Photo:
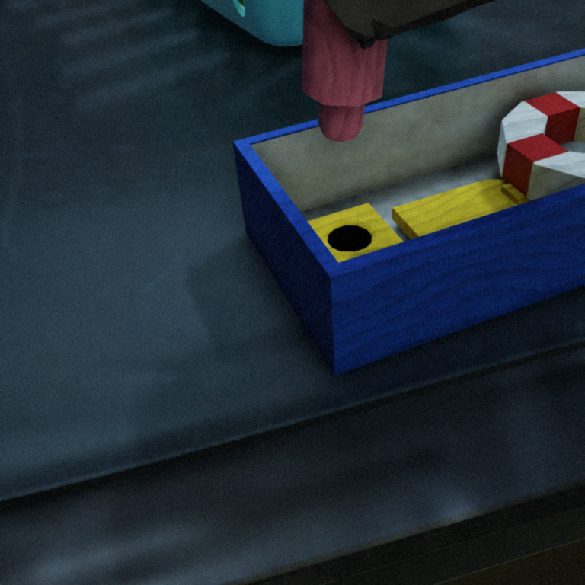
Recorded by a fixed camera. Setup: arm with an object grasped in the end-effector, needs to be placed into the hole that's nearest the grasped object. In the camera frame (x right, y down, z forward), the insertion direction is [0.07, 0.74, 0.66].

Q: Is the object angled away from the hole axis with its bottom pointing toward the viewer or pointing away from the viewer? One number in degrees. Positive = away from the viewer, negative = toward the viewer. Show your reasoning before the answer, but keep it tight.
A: Bottom at (339, 133)
20 mm back along its center line: (345, 47)
If it were straight, that would be at (337, 47)
The difference has a component of 0.3 px toward the viewer
At about 1.95 px/mm, that's 0.3 / 1.95 = 0.2 mm
Its upper end leans asin(0.2 / 20) = 1° that way, so its bottom points away from the viewer
Answer: 1
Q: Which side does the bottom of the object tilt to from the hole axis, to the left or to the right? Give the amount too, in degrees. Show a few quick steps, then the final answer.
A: Bottom at (339, 133)
20 mm back along its center line: (345, 47)
If it were straight, that would be at (337, 47)
The difference has a component of 7.8 px to the right
At about 4.83 px/mm, that's 7.8 / 4.83 = 1.6 mm
Its upper end leans asin(1.6 / 20) = 5° that way, so its bottom points to the left
Answer: 5 degrees left
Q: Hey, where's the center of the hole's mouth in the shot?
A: (349, 235)
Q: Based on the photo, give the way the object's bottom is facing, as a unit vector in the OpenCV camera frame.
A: [-0.01, 0.74, 0.67]
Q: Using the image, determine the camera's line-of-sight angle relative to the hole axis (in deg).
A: 53
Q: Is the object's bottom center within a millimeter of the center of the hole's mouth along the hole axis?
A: No
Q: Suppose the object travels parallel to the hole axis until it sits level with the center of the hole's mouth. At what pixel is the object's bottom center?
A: (342, 236)
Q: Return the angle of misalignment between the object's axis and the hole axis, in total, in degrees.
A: 5
